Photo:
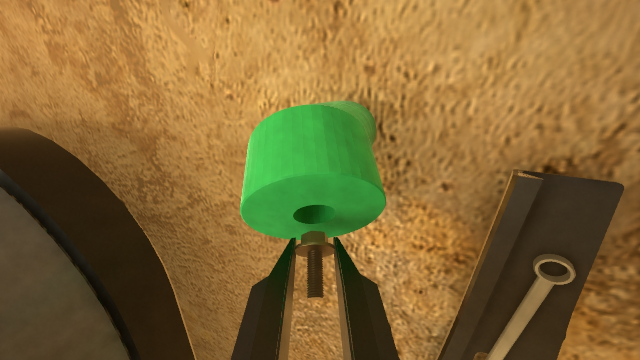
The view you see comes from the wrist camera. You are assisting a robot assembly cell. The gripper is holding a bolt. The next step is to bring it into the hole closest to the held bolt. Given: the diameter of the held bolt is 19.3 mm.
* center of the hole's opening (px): (314, 215)
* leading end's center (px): (314, 235)
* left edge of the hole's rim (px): (292, 216)
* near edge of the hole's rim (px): (313, 204)
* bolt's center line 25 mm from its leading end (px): (315, 291)
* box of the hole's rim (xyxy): [293, 204, 336, 223]
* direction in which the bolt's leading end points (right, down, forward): [-0.02, -0.81, 0.58]
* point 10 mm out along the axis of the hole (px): (316, 234)
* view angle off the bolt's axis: 68°
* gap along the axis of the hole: 7.8 mm
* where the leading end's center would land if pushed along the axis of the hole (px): (313, 220)
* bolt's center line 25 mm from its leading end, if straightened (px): (318, 291)
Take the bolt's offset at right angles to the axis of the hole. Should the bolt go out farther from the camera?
No
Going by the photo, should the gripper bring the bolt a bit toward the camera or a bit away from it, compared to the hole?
A bit toward the camera, 6.1 mm.
